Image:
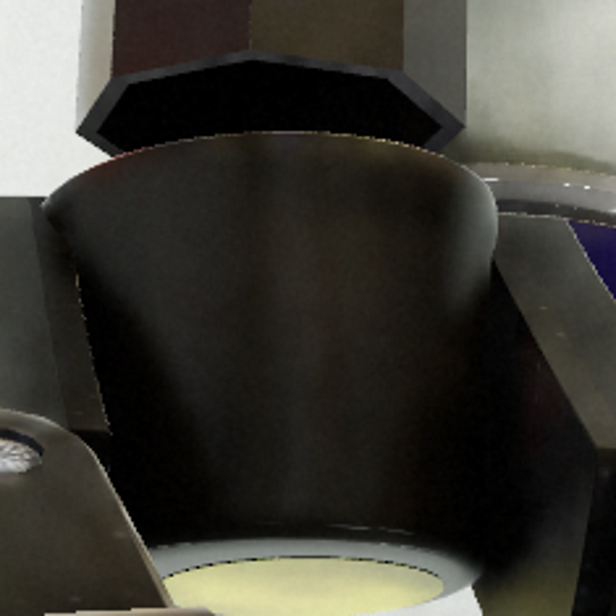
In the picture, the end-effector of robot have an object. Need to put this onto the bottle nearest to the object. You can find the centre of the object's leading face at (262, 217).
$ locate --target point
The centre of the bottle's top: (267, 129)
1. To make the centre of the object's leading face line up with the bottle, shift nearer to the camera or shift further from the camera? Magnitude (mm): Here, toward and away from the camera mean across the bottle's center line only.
6.5 mm nearer
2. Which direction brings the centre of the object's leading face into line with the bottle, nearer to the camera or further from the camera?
Nearer
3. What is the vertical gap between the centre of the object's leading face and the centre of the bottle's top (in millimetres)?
4.0
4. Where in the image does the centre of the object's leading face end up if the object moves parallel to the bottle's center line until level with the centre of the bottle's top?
(264, 164)
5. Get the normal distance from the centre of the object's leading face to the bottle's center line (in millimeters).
6.5
